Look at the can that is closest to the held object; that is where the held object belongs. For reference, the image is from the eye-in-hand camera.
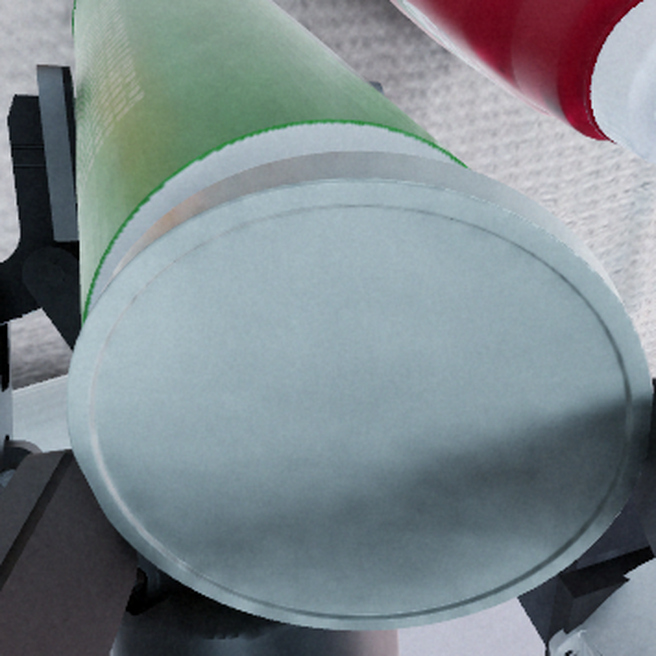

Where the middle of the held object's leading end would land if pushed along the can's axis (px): [325, 339]

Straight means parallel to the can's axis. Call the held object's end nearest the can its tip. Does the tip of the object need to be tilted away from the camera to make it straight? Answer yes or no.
no

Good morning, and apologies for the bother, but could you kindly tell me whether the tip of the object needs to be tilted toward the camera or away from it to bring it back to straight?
Toward
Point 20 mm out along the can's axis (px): [364, 429]

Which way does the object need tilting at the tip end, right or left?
Left

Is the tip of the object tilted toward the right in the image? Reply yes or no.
yes
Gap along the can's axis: 18.9 mm
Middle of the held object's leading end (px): [365, 416]
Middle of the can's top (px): [322, 347]
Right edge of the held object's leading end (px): [632, 335]
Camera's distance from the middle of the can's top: 11.2 cm
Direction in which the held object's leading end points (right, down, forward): [-0.03, -0.61, 0.80]
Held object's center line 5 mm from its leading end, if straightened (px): [377, 440]

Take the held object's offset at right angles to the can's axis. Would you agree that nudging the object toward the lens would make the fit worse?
Yes
